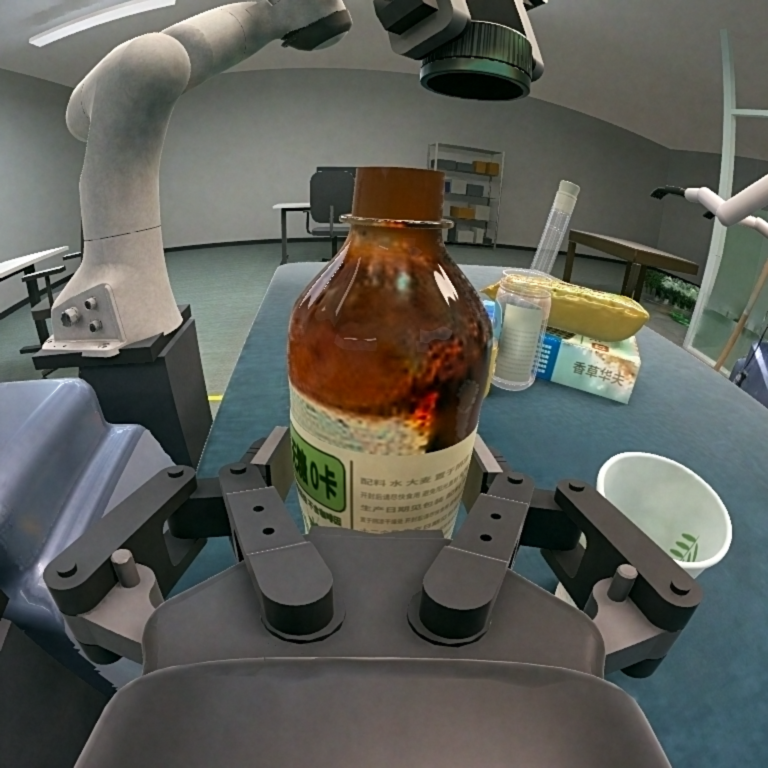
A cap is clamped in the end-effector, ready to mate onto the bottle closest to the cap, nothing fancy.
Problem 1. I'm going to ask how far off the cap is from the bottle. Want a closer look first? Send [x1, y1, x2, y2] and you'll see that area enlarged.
[240, 0, 610, 370]
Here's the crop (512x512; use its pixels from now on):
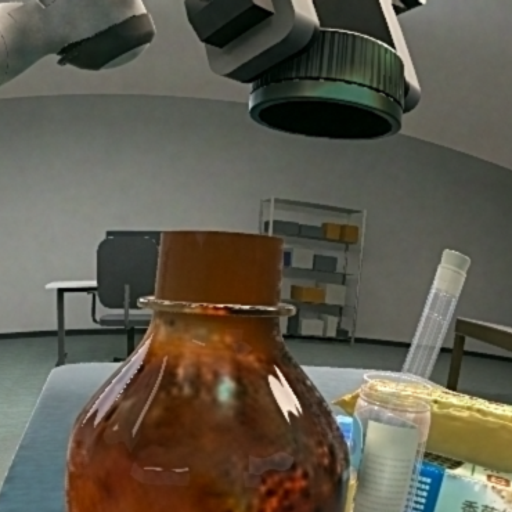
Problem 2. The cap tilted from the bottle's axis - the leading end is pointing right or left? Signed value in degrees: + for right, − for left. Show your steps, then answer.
Leading end at (325, 121)
10 mm back along its center line: (327, 79)
If it were straight, that would be at (326, 79)
The difference has a component of 0.1 px right
At about 4.95 px/mm, that's 0.1 / 4.95 = 0.0 mm
Its top leans asin(0.0 / 10) = 0° that way
Final answer: 0
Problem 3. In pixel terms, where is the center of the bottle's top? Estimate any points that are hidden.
(222, 234)
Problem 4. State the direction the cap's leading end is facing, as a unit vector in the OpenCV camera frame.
[-0.05, 0.88, 0.47]
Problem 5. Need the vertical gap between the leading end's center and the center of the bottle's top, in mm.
26.8
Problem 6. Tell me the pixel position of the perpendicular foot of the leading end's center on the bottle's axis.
(228, 113)
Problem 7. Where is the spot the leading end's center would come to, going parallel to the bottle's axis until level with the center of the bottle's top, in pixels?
(317, 242)
